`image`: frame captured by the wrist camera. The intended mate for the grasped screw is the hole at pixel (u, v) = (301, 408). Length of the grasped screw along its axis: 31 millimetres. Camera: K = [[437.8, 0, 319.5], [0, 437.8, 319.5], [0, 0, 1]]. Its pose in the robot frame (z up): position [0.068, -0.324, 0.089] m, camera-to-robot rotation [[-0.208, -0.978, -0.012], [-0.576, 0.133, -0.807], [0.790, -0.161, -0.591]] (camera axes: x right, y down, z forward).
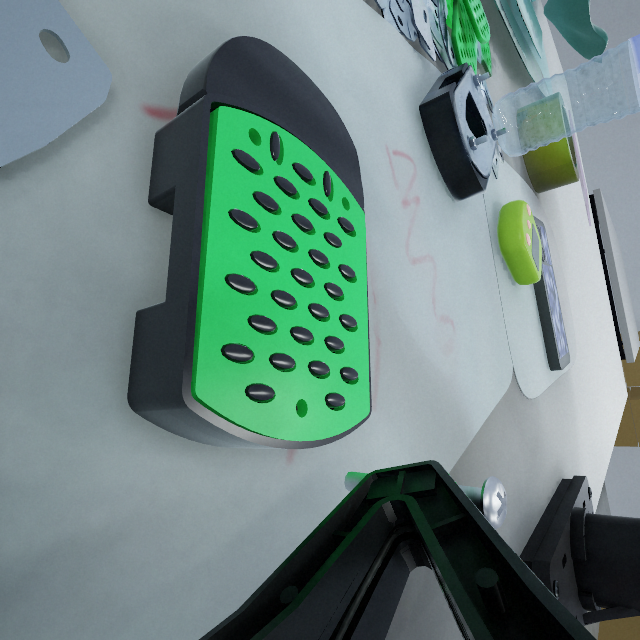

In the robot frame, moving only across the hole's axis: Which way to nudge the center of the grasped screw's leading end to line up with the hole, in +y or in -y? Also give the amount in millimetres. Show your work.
Move down in the image ≈ -15.4 mm, along [-0.94, 0.35, 0.00]
Move away from the camera ≈ 1.2 mm, along [-0.35, -0.94, 0.00]
y: -15.4 × 0.35 + 1.2 × -0.94 = -6.5 mm
Answer: 6.5 mm -y
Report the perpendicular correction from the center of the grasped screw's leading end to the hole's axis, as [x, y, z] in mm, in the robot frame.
[14.0, -6.5, 0.0]
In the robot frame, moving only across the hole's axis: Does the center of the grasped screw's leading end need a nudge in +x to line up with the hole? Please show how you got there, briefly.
Move down in the image ≈ -15.4 mm, along [-0.94, 0.35, 0.00]
Move away from the camera ≈ 1.2 mm, along [-0.35, -0.94, 0.00]
x: -15.4 × -0.94 + 1.2 × -0.35 = 14.1 mm
Answer: yes
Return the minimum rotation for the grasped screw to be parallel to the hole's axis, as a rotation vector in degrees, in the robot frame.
[6, 1, 0]
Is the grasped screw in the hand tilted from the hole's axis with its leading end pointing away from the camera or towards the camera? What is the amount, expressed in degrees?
5 degrees away
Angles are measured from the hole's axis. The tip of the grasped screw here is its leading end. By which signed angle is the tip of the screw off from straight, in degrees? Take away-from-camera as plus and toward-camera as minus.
+5°
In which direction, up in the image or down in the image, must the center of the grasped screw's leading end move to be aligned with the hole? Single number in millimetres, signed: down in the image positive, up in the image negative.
-15.4
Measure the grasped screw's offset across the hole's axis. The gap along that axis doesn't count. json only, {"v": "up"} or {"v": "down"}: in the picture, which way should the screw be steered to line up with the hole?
{"v": "up"}
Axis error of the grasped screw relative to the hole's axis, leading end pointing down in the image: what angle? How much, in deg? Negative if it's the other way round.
-3
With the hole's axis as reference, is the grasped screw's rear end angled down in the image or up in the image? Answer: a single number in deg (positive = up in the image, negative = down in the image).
-3
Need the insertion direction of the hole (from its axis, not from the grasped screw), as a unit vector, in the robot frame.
[0.00, 0.00, -1.00]
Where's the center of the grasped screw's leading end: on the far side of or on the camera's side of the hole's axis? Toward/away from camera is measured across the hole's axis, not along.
camera's side
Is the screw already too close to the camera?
Yes
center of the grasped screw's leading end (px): x=350, y=481
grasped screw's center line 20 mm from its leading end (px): x=439, y=494
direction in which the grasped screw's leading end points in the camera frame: [-0.73, 0.13, 0.67]
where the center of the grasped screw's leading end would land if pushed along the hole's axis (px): x=297, y=477
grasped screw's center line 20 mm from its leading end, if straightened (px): x=443, y=487
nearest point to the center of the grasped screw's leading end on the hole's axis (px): x=352, y=405
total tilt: 6 degrees
